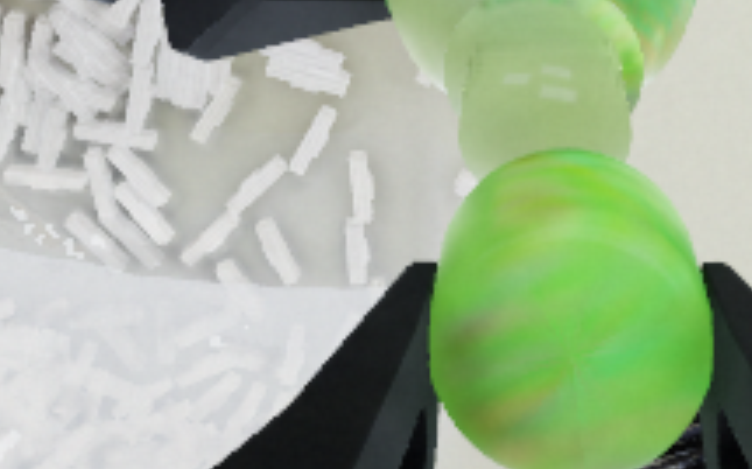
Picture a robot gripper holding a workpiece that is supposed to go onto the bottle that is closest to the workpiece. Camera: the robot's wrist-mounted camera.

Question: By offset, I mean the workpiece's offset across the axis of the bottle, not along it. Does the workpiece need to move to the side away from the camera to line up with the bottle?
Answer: No
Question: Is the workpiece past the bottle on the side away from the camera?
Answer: Yes
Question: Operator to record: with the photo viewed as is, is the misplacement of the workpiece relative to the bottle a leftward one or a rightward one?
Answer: Rightward
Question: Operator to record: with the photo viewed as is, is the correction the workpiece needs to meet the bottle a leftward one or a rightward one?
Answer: Leftward
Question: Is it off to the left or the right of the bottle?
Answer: right
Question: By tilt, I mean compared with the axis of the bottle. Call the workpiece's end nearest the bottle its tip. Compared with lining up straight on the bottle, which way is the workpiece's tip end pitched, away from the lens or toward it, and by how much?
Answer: Away from the lens, 15°
